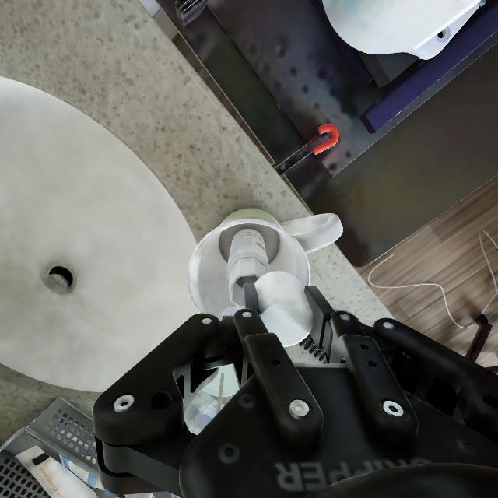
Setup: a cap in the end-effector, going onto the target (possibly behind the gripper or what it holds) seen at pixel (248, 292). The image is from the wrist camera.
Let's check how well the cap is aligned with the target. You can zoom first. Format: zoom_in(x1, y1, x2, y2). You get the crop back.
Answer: zoom_in(200, 230, 360, 390)
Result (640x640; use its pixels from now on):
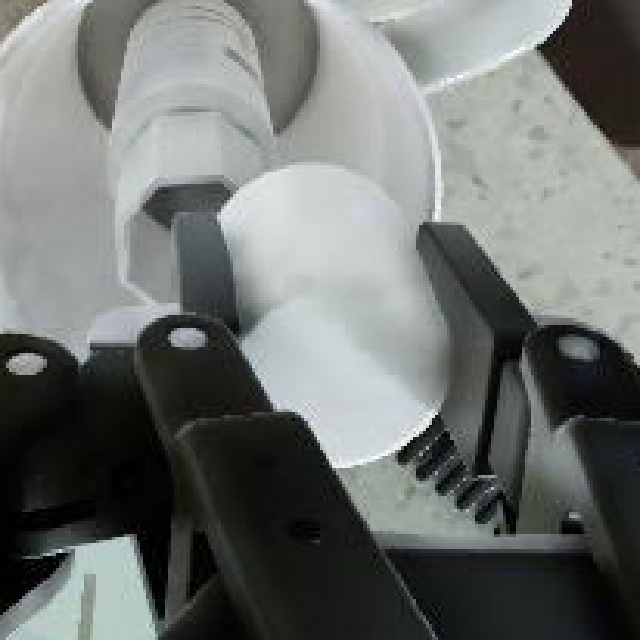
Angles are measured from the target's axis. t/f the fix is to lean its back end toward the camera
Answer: true
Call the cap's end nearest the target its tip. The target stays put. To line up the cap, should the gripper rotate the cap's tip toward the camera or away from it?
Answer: Rotate the tip 3° away from the camera.
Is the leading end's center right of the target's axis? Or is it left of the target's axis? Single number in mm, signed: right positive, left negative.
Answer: 18.6
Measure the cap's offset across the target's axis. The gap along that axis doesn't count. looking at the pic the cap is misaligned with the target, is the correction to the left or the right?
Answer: to the left
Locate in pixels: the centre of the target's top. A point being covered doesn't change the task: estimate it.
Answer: (194, 248)
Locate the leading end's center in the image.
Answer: (306, 252)
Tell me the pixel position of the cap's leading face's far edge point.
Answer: (316, 338)
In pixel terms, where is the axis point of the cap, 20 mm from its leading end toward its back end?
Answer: (324, 319)
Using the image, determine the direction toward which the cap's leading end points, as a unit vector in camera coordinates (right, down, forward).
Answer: [-0.04, -0.34, 0.94]
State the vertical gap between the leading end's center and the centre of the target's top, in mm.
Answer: 4.4
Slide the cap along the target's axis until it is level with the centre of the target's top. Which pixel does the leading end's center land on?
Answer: (303, 241)
